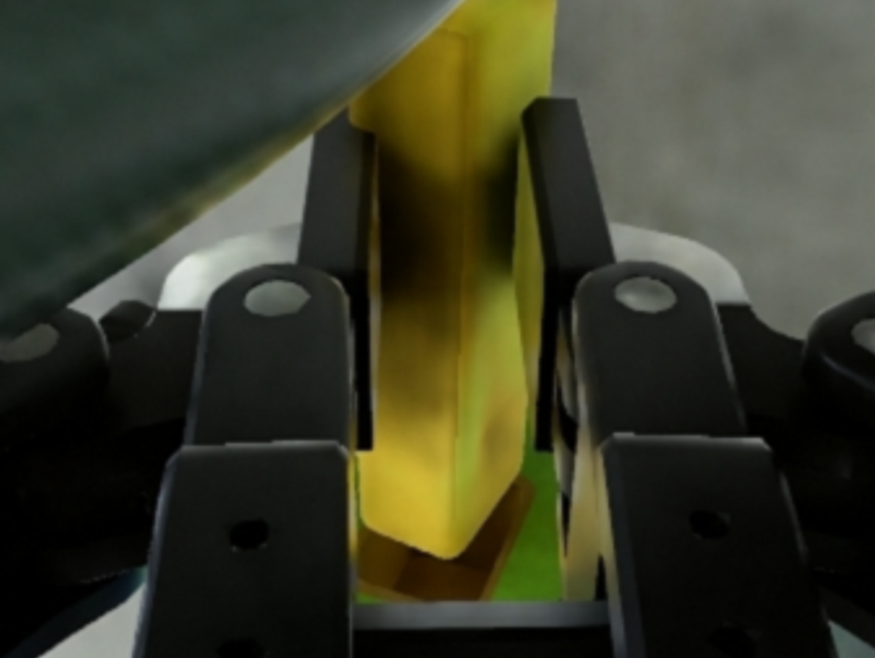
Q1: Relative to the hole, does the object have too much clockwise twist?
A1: Yes.
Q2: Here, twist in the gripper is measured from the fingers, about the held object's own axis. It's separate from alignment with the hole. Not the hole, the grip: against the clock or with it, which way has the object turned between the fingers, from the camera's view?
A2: with
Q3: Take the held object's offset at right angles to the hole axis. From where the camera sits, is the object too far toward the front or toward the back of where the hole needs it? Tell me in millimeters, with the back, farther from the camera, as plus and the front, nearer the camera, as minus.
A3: +3.0 mm
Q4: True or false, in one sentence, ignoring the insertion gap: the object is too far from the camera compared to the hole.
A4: True, it is too far from the camera.
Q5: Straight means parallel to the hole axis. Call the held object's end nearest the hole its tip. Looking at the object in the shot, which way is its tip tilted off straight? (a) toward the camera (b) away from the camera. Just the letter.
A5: a
